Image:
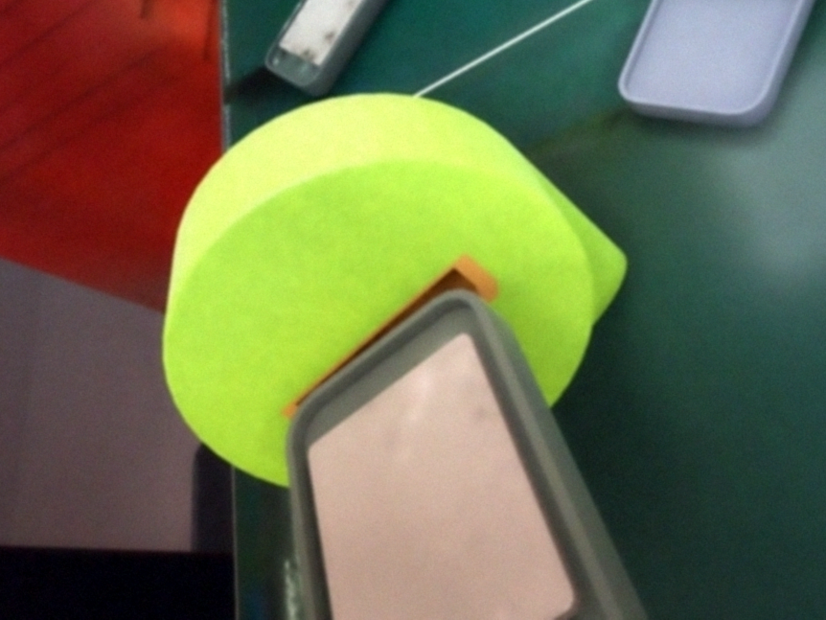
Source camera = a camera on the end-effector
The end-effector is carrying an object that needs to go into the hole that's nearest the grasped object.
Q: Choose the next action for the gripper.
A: Tilt the object's rear end 7° to the near side, pivoting on its leading end. Shift the object 0.7 mm right and 15.2 mm to the far side. Then guide it straight in.
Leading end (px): (388, 358)
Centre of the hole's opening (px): (390, 351)
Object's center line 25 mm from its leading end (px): (418, 463)
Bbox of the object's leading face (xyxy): [295, 284, 484, 424]
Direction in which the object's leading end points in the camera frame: [-0.24, -0.63, 0.74]
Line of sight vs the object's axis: 49°
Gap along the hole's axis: 18.6 mm
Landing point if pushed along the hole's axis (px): (375, 302)
